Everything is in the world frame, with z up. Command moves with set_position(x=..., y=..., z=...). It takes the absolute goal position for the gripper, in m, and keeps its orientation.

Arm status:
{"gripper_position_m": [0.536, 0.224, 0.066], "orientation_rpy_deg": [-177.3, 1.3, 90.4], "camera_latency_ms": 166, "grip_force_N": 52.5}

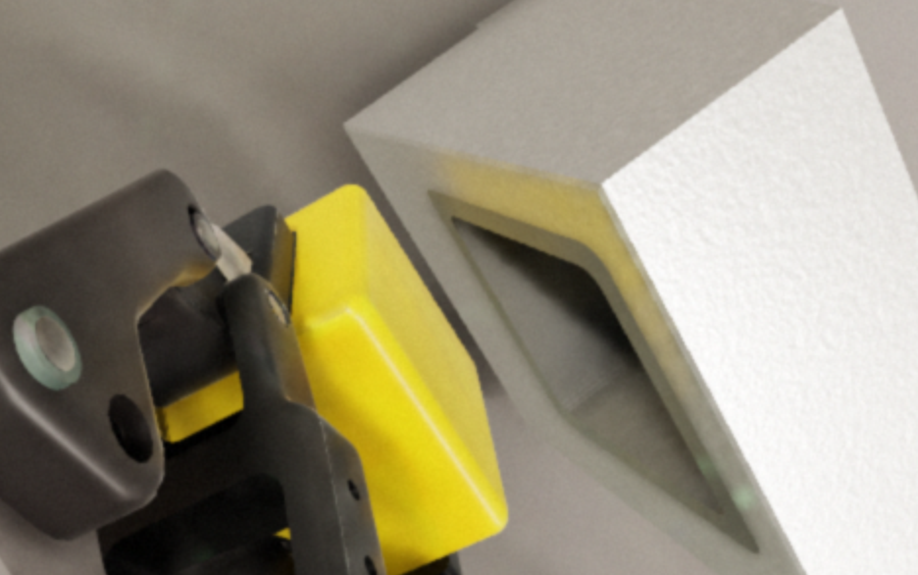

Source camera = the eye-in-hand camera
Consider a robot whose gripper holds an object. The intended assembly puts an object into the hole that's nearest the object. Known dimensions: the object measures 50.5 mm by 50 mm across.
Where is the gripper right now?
[0.536, 0.224, 0.066]
